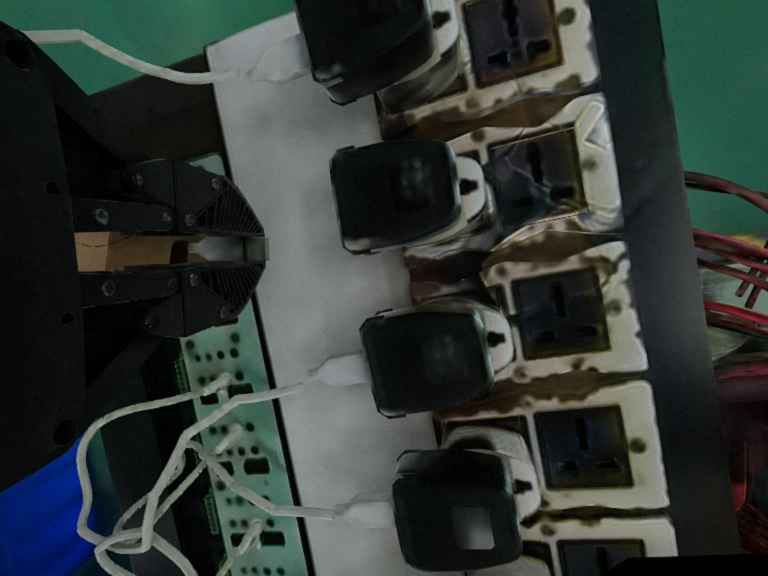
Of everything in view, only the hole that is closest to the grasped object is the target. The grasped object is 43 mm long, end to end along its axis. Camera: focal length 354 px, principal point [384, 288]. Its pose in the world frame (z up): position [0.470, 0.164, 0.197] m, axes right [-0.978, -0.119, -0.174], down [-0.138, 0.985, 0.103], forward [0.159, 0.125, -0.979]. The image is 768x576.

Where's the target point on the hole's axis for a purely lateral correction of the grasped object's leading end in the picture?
[182, 260]
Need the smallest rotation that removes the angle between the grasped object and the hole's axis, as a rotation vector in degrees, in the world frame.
[0, 3, -13]
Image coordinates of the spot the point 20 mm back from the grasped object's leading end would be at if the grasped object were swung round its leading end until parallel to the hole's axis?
[223, 257]
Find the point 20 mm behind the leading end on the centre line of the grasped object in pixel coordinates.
[225, 248]
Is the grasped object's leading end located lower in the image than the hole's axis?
no
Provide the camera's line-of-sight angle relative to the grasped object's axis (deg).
54
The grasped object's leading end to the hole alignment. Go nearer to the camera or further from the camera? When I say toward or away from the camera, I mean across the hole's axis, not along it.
nearer
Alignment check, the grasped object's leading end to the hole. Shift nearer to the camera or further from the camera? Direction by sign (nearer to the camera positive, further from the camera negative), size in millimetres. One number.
2.8
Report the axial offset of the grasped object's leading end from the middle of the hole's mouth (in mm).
2.4
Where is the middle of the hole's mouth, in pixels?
[178, 259]
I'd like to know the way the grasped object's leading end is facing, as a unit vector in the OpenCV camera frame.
[-0.99, -0.03, 0.12]
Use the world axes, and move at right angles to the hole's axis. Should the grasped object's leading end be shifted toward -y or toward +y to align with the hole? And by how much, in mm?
6.7 mm +y
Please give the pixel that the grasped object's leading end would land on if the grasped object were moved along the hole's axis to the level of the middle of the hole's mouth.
[186, 247]
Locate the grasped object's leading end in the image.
[190, 248]
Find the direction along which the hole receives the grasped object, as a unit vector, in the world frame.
[0.99, -0.12, 0.00]
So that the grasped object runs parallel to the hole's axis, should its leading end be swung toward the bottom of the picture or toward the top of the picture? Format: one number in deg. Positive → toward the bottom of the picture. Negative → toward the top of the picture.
-13
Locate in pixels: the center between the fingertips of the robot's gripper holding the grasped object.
[242, 248]
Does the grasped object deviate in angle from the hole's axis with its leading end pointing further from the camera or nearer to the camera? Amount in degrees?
0°
